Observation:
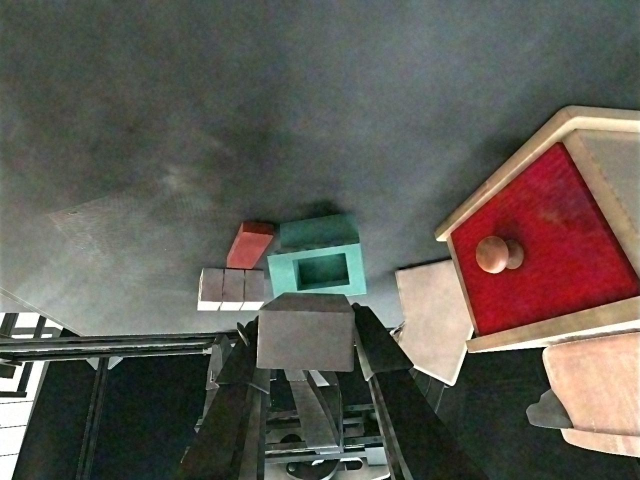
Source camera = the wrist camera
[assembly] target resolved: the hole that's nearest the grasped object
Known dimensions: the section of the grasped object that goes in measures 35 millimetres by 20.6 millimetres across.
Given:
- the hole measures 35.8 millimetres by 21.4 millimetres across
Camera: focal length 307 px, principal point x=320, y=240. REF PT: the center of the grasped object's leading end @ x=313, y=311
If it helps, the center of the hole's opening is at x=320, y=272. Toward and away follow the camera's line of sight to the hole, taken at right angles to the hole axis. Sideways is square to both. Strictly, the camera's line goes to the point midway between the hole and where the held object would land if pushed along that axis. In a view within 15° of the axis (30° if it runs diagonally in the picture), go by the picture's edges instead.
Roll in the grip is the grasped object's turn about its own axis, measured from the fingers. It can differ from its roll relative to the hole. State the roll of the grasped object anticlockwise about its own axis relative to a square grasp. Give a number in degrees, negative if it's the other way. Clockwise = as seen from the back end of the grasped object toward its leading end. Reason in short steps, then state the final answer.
Across its leading end, its midline runs from x=283, y=310 to x=344, y=312
Square in the fingers, that would run from x=283, y=315 to x=343, y=306
So it's rolled about 10° clockwise
Answer: -10
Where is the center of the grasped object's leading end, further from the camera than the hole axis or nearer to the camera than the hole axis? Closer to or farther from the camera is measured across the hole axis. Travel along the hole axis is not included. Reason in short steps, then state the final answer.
Leading end at x=313, y=311, hole at x=320, y=272
Gap along the axis ≈ 29.1 mm
Pushed straight in, it lands at x=319, y=296
Its miss has a component of 22.6 px further from the camera
Scale that way ≈ 1.45 px/mm
Offset = 22.6 / 1.45 = 15.6 mm
Answer: Further
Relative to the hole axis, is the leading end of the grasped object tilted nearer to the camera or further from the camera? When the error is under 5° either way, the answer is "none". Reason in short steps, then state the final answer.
Leading end at x=313, y=311
50 mm back along its center line: x=308, y=329
If it were straight, that would be at x=297, y=351
The difference has a component of 23.1 px nearer to the camera
At about 2.26 px/mm, that's 23.1 / 2.26 = 10.2 mm
Its back end leans asin(10.2 / 50) = 12° that way, so its leading end points further from the camera
Answer: Further
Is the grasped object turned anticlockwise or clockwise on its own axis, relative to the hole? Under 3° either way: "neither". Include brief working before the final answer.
Across its leading end, its midline runs from x=283, y=310 to x=344, y=312
Matched to the hole, that would run from x=283, y=315 to x=343, y=306
So it's rolled about 10° clockwise
Answer: Clockwise
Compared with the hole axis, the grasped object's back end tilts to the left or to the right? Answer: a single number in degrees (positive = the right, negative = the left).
0
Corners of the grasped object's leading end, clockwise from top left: x=284, y=292, x=344, y=294, x=343, y=330, x=283, y=328
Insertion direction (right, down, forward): [0.12, -0.11, 0.99]
